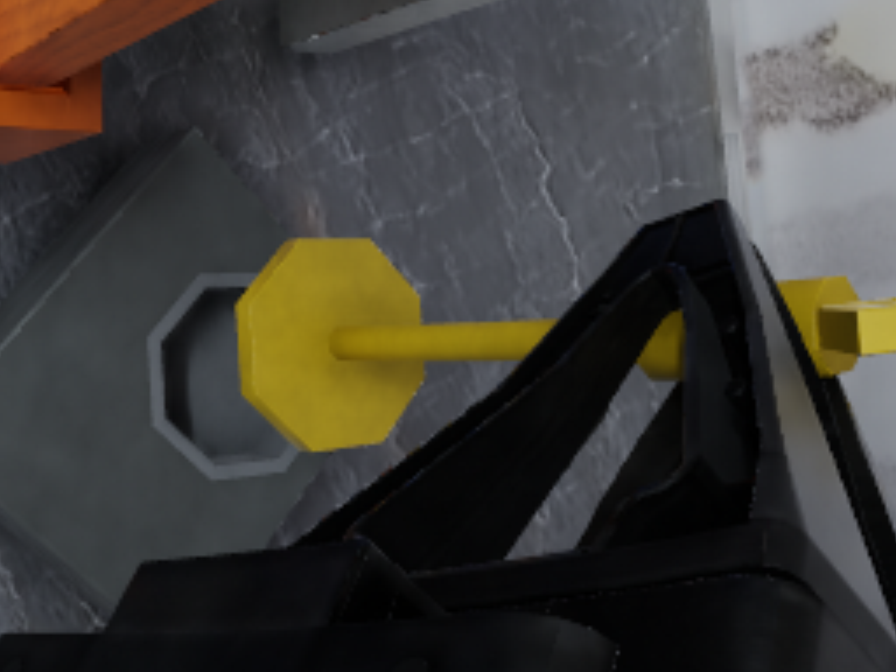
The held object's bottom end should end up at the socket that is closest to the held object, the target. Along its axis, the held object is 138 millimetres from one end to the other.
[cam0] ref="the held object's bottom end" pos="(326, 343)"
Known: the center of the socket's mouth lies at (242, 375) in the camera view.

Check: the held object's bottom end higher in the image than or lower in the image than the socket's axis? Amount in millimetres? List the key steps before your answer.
Leading end at (326, 343), socket at (242, 375)
Gap along the axis ≈ 51.1 mm
Pushed straight in, it lands at (196, 340)
Its miss has a component of 32.1 px toward the top of the picture
Scale that way ≈ 4.52 px/mm
Offset = 32.1 / 4.52 = 7.1 mm
So: 7.1 mm higher

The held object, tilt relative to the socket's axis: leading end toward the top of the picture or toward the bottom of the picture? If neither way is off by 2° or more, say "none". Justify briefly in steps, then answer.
Leading end at (326, 343)
50 mm back along its center line: (515, 340)
If it were straight, that would be at (510, 343)
The difference has a component of 2.8 px toward the top of the picture
At about 6.53 px/mm, that's 2.8 / 6.53 = 0.4 mm
Its rear end leans asin(0.4 / 50) = 0° that way
So: none

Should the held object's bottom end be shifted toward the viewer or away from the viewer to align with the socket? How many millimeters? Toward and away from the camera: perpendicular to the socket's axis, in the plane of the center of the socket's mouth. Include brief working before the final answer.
Leading end at (326, 343), socket at (242, 375)
Gap along the axis ≈ 51.1 mm
Pushed straight in, it lands at (196, 340)
Its miss has a component of 46.8 px toward the viewer
Scale that way ≈ 3.97 px/mm
Offset = 46.8 / 3.97 = 11.8 mm
So: 11.8 mm away
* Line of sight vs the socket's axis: 30°
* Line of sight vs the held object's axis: 35°
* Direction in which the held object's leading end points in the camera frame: [-0.70, 0.19, 0.69]
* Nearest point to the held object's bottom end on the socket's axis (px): (377, 382)
